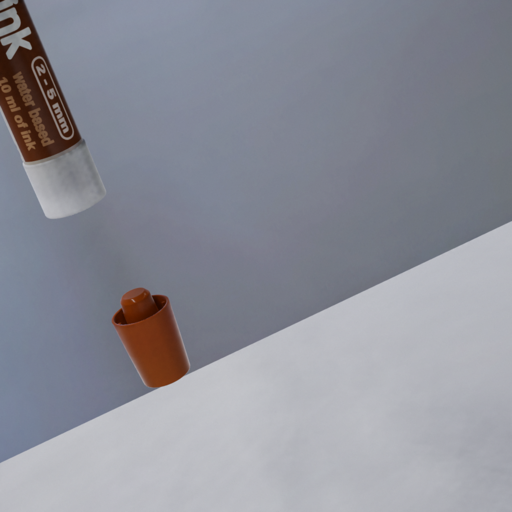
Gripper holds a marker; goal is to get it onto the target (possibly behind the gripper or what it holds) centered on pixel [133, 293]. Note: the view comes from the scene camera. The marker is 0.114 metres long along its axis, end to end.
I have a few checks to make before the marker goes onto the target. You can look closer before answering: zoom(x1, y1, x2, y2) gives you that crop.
zoom(0, 80, 280, 360)
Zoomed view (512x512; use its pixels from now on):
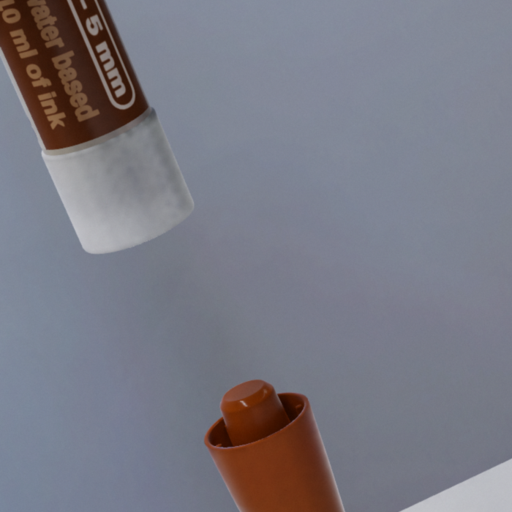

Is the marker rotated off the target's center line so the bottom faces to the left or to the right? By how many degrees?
0.0°

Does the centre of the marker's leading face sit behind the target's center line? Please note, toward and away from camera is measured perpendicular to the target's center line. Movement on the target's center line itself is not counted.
no

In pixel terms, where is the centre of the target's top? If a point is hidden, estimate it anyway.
(243, 390)

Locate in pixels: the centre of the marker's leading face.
(139, 227)

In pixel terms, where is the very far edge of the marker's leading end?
(133, 212)

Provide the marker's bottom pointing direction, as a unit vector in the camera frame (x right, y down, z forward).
[0.32, 0.87, 0.37]

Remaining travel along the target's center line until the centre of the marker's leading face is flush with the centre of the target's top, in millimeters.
32.7 mm

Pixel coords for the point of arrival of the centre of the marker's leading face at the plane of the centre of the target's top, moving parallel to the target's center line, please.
(219, 412)
